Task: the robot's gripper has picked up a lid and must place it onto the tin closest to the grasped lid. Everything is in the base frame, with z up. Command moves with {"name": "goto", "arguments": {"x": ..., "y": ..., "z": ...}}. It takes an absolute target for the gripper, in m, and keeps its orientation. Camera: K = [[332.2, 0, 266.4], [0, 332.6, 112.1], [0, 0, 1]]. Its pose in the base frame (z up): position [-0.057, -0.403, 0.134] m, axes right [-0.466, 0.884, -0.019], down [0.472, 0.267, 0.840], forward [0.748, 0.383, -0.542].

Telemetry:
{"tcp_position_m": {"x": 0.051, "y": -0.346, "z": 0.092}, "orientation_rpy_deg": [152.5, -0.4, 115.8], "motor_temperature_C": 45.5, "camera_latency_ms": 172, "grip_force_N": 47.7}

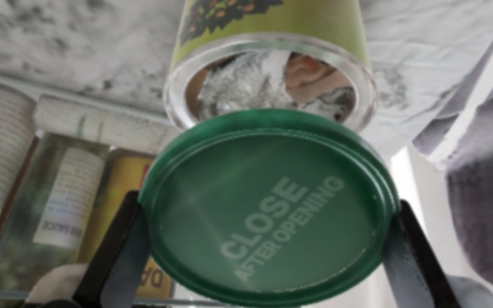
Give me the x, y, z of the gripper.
{"x": 0.051, "y": -0.346, "z": 0.092}
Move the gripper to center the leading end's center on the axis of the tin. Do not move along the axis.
{"name": "goto", "arguments": {"x": 0.048, "y": -0.348, "z": 0.092}}
